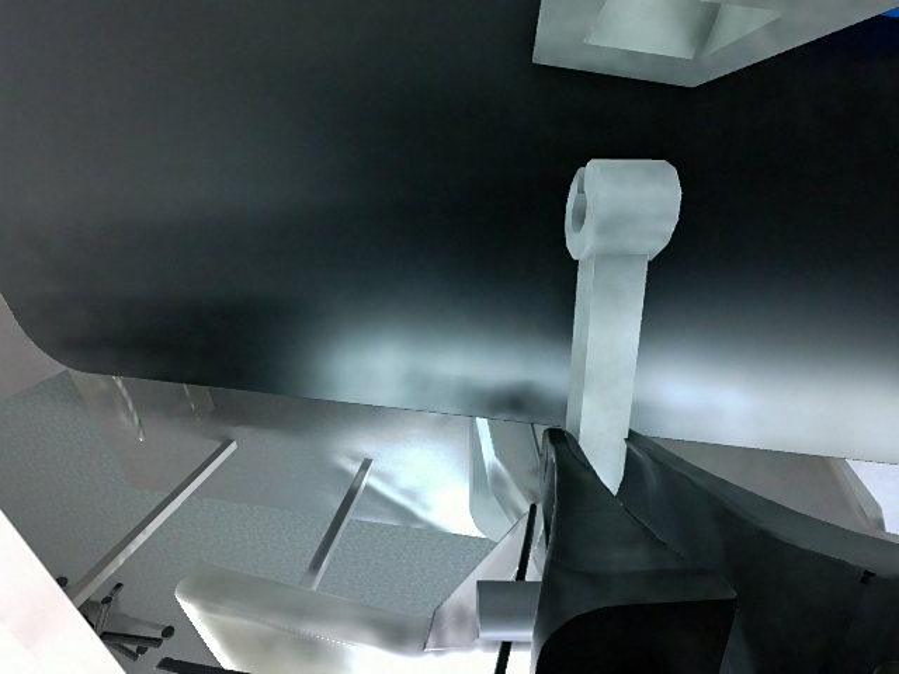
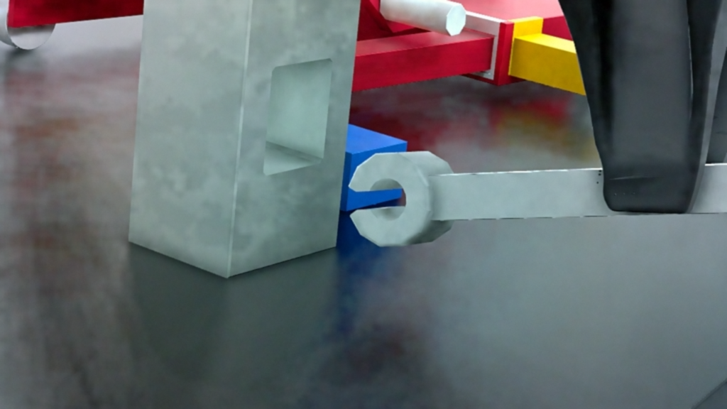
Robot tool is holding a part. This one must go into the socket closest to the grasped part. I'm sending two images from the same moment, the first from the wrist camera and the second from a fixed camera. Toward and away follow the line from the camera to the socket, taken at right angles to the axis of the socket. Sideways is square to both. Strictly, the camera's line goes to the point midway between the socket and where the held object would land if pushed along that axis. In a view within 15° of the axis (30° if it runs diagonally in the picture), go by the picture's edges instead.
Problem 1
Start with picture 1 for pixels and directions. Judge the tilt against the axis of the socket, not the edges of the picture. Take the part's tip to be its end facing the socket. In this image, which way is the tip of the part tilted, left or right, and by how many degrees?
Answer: Left, 13.6 degrees

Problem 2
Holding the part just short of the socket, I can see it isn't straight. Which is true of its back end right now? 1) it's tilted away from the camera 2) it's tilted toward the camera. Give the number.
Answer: 2

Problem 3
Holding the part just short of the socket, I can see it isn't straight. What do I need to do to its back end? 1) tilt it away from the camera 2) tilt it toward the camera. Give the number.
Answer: 1

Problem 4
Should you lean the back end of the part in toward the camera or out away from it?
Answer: away

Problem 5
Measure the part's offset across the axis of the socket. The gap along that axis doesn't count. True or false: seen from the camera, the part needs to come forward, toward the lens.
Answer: True

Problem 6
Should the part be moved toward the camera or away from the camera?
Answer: toward the camera

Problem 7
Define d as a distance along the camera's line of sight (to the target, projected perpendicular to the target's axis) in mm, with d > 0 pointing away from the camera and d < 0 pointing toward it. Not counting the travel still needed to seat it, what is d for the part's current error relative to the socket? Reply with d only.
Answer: 19.7
